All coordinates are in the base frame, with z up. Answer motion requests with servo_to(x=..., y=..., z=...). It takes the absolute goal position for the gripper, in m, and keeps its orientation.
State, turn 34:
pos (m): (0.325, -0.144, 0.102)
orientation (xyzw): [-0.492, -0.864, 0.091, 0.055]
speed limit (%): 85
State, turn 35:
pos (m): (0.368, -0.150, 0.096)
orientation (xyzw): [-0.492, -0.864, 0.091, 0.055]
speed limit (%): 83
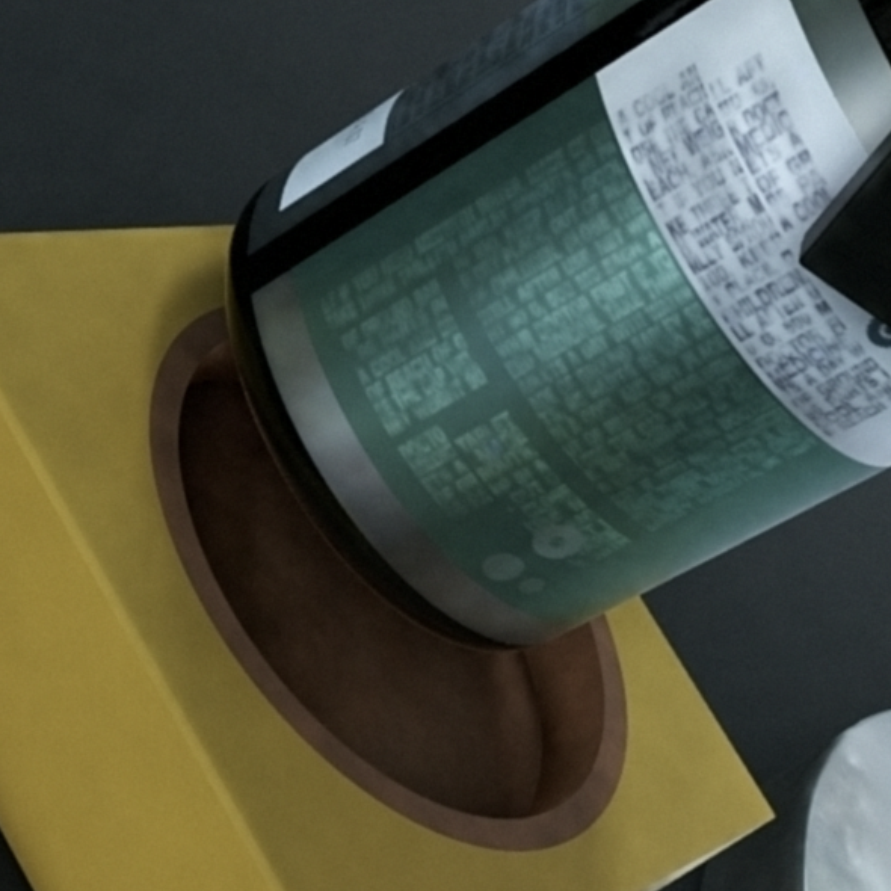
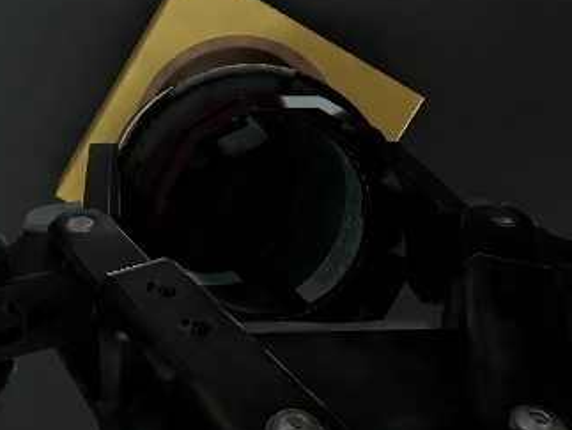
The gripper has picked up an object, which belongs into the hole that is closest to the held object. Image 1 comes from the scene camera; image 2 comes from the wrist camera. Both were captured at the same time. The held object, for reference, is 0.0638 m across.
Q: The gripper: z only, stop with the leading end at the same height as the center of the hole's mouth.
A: servo_to(x=0.368, y=-0.150, z=0.091)
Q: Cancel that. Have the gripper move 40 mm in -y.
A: servo_to(x=0.368, y=-0.190, z=0.096)
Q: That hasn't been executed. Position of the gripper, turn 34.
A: (0.325, -0.144, 0.102)
